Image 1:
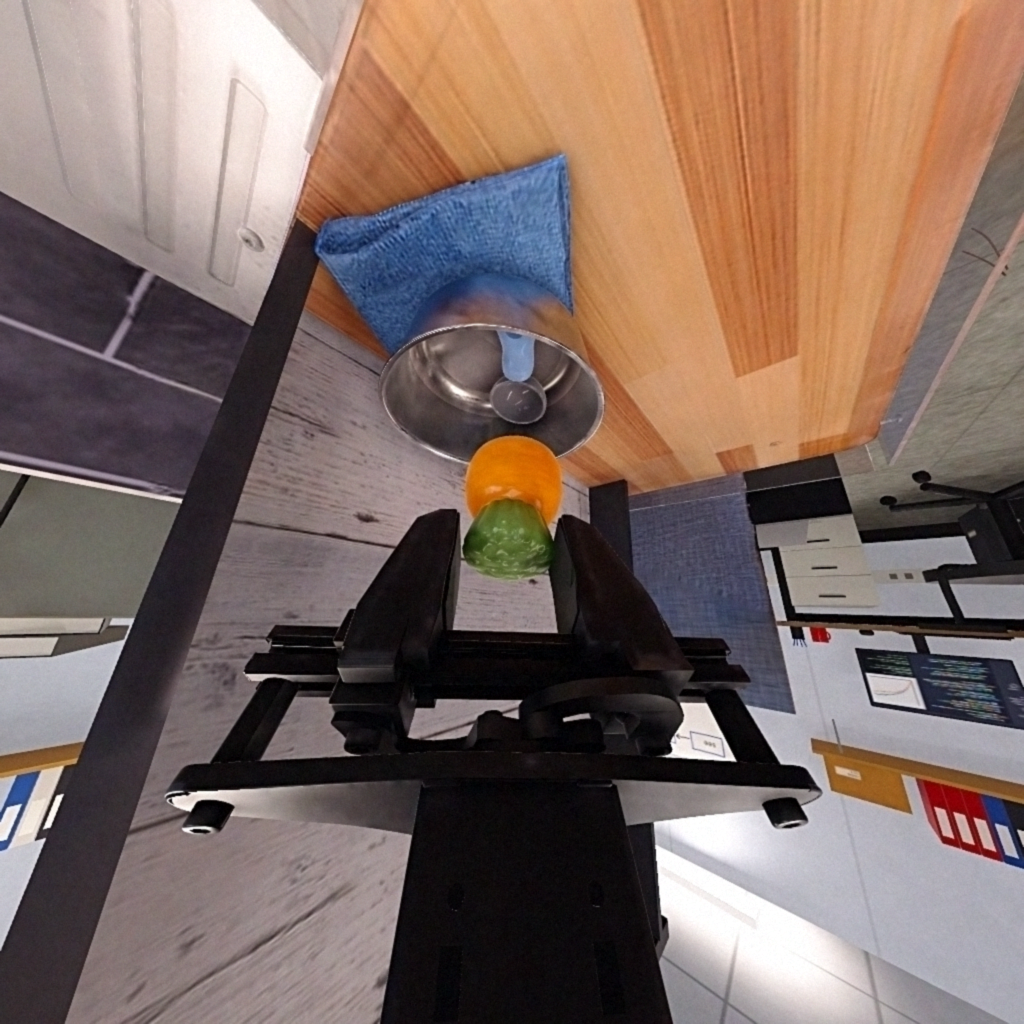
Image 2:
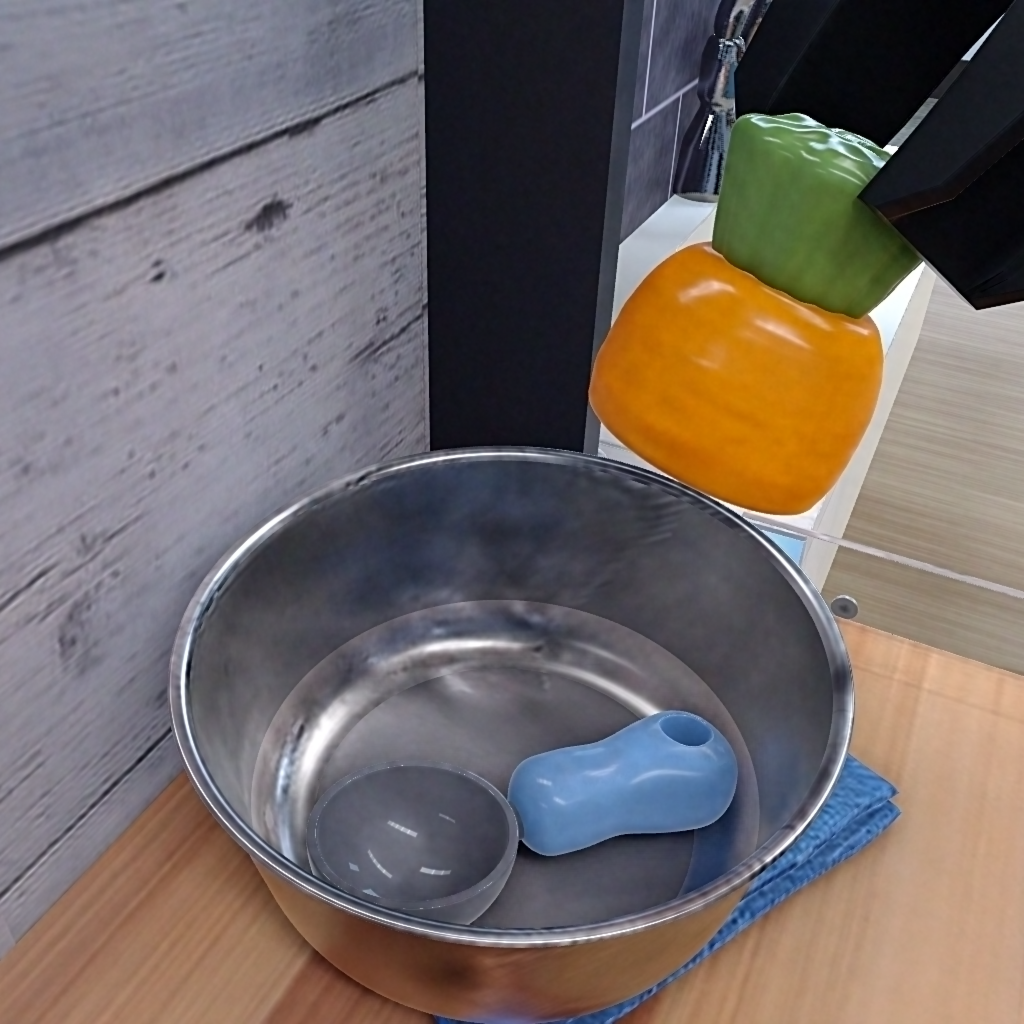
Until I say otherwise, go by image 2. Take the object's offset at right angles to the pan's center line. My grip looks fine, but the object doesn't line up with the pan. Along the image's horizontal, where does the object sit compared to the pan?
To the right of it.
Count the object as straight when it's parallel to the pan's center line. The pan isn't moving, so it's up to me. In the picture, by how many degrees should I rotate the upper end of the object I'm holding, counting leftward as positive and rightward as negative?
19.5°
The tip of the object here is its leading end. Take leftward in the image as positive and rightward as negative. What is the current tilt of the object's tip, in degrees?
19.5°
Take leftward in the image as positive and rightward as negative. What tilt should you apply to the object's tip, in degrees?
-19.5°
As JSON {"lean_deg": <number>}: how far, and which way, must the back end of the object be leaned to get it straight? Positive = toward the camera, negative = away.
{"lean_deg": 11.6}
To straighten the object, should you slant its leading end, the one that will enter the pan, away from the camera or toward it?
away
